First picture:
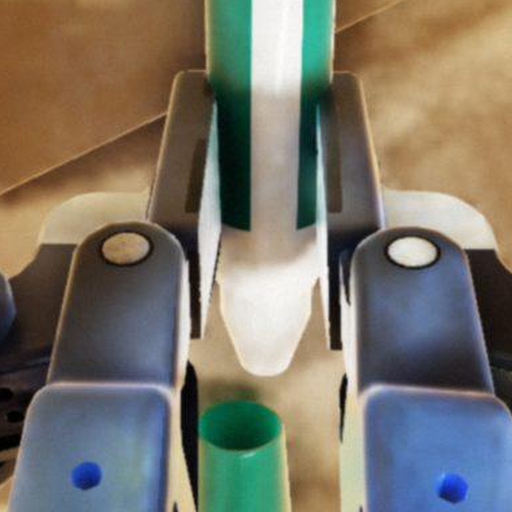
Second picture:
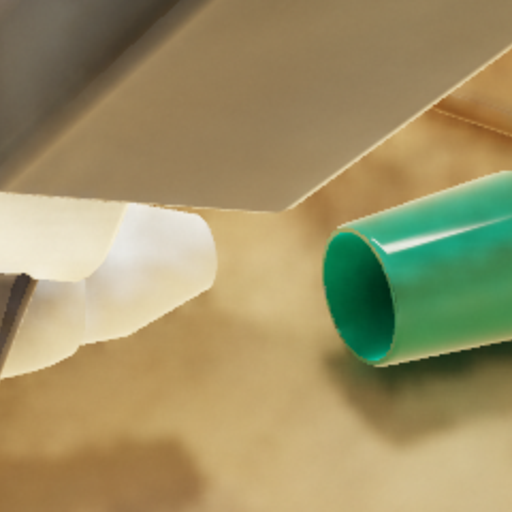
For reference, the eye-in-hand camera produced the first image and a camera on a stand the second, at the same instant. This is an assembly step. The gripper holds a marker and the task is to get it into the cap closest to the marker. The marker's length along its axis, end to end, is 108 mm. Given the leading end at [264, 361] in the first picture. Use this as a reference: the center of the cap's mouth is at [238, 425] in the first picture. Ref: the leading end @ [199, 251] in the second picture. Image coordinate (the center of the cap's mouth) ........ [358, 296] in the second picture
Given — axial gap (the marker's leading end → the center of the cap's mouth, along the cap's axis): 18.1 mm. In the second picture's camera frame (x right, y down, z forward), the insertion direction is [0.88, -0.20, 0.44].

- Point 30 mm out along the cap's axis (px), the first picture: [235, 274]
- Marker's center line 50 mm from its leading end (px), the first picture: [268, 69]
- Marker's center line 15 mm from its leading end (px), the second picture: [68, 274]
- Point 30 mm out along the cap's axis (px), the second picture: [111, 363]
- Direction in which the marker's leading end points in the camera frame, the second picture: [0.88, -0.13, 0.46]
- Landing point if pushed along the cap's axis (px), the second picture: [344, 215]
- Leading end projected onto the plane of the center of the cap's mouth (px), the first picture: [265, 452]
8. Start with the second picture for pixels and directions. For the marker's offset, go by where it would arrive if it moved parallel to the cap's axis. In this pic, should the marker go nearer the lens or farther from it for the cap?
Farther
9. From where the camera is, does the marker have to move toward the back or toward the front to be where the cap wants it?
back
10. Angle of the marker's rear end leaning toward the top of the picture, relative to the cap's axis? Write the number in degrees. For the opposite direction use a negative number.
4
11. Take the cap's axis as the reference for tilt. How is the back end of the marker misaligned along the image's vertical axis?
Tilted up
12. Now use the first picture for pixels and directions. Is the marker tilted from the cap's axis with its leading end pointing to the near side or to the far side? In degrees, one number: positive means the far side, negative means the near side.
4
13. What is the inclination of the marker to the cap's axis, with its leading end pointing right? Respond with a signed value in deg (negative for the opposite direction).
-1
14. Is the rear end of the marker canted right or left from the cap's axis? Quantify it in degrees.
Right, 1°
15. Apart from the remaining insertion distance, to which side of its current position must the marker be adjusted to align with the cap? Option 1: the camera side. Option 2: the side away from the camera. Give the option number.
2
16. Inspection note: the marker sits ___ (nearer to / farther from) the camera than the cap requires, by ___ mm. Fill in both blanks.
Nearer to, 8 mm
